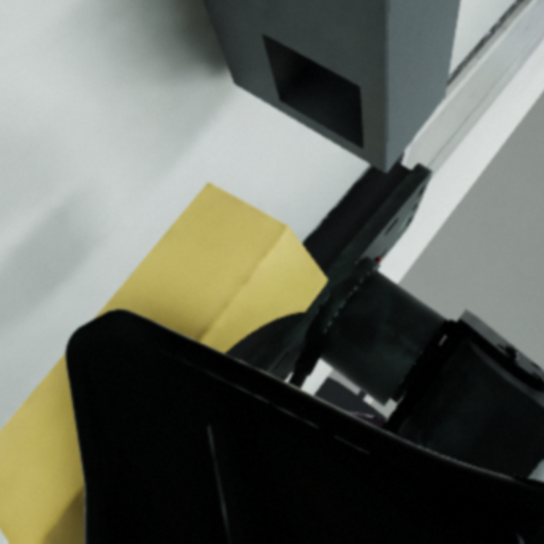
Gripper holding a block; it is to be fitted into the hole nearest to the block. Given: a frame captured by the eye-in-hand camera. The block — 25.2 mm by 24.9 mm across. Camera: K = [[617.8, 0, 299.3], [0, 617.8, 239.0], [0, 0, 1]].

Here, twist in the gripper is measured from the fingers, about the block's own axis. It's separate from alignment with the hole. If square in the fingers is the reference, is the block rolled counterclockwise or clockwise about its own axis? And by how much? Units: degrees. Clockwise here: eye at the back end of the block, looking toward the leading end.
12° counterclockwise

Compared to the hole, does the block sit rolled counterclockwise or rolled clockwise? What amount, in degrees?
17° counterclockwise
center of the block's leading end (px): (270, 231)
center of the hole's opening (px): (315, 94)
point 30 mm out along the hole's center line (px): (234, 192)
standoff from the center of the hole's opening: 31.8 mm
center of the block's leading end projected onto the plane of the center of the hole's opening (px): (353, 126)
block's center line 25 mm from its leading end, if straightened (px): (198, 321)
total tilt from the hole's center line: 1°
